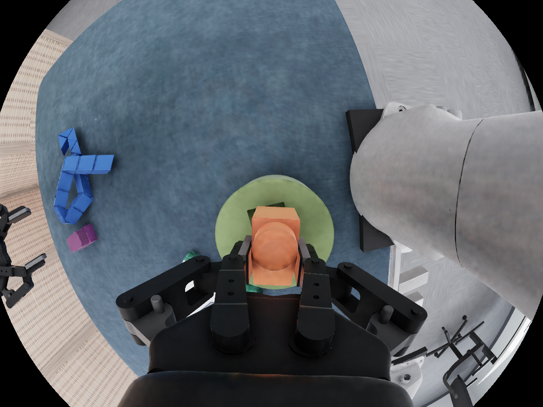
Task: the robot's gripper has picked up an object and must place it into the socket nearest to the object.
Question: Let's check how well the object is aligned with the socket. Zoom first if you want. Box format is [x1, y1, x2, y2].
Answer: [200, 170, 350, 320]
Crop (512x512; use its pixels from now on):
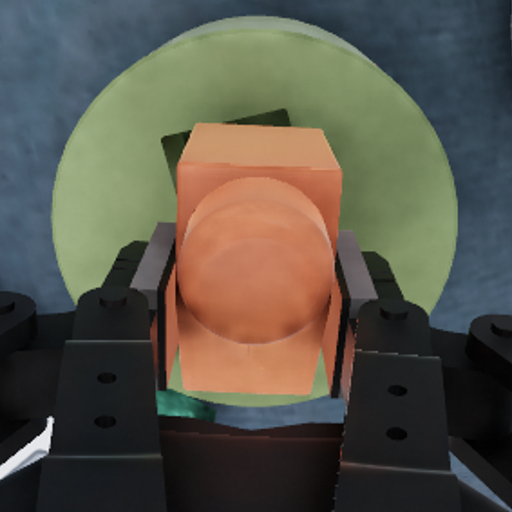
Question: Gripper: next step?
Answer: Twist the object 16.3° counterclockwise, as seen from its rear end. Move the object 2.0 mm away from the camera. Then guide it straight in.
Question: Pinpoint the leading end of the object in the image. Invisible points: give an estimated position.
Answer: (254, 248)
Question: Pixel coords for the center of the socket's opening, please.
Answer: (253, 239)
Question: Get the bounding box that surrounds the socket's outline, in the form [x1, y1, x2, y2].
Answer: [159, 107, 338, 352]
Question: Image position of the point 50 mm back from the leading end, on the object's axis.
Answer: (248, 349)
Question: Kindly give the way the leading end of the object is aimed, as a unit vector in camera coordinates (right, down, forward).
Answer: [0.03, -0.19, 0.98]
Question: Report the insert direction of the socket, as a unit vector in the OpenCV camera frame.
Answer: [0.04, -0.20, 0.98]
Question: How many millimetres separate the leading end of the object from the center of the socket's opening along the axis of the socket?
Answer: 11.0 mm
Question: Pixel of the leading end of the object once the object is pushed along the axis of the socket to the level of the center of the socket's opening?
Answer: (255, 232)
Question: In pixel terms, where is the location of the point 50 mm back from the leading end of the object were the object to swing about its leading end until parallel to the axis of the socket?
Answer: (247, 353)
